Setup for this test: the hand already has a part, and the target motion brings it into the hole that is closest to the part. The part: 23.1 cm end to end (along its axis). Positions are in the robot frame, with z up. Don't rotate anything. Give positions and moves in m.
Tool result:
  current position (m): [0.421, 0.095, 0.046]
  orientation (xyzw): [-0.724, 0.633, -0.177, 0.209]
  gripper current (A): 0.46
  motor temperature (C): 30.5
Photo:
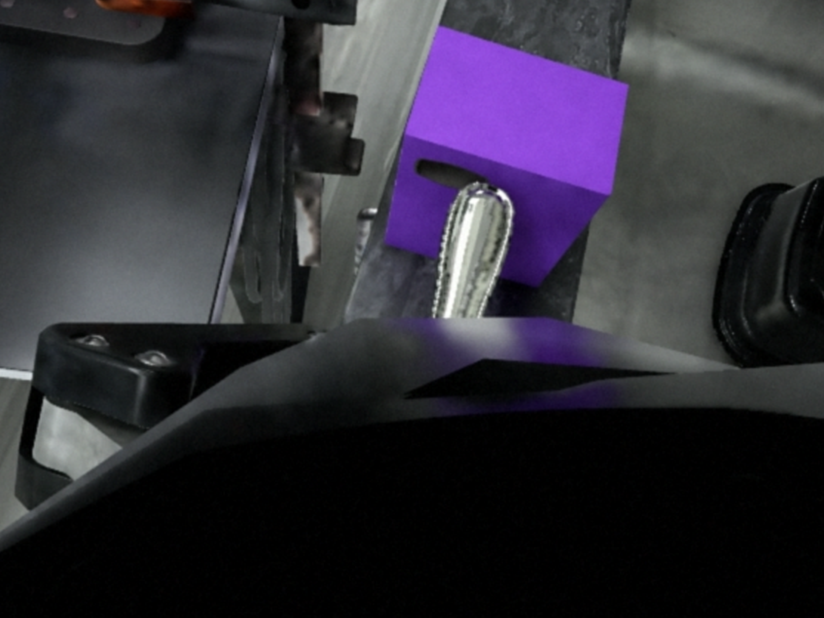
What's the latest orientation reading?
[-0.724, 0.633, -0.177, 0.209]
